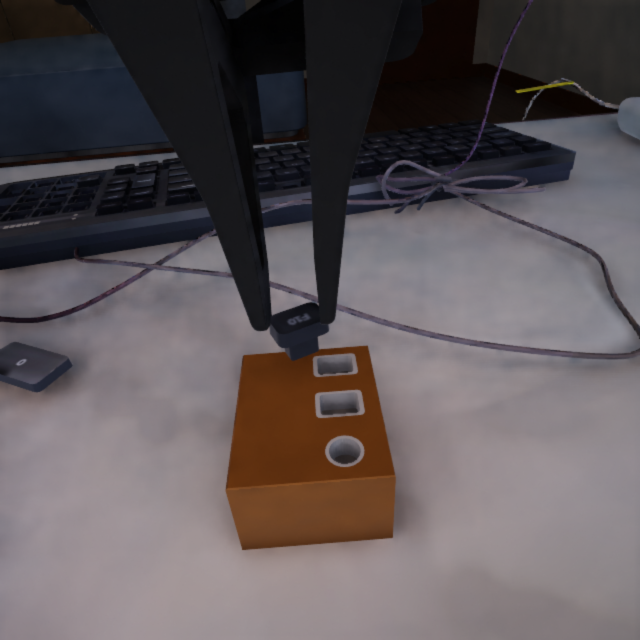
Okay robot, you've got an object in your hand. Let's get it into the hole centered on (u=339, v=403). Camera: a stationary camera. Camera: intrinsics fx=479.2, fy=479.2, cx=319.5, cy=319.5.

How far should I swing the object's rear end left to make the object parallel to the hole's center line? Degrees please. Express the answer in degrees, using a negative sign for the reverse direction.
-1
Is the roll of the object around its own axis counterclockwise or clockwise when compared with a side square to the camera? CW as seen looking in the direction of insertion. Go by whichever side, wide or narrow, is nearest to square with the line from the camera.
Counterclockwise
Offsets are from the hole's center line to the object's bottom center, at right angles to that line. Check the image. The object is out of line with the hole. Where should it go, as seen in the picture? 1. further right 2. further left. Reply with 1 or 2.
1
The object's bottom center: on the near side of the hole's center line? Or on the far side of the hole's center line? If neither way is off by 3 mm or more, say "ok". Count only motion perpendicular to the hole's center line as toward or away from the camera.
ok
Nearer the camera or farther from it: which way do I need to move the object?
Nearer the camera.
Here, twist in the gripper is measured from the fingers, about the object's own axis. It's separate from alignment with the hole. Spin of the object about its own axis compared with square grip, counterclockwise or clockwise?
Counterclockwise
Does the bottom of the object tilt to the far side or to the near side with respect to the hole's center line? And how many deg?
2° to the far side
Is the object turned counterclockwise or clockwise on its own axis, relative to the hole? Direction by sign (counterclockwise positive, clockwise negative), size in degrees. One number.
24
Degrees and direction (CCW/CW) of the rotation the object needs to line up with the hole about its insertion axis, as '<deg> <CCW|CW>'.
24 CW
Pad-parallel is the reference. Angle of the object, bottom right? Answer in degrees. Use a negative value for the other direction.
0
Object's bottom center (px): [302, 350]
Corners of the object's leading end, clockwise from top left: [284, 350], [311, 340], [320, 350], [292, 361]
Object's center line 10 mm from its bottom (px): [298, 322]
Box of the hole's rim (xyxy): [319, 391, 360, 415]
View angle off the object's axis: 50°
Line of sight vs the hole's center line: 45°
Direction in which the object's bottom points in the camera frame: [0.08, 0.80, 0.60]
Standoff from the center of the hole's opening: 20 mm
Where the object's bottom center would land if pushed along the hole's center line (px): [307, 402]
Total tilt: 2°
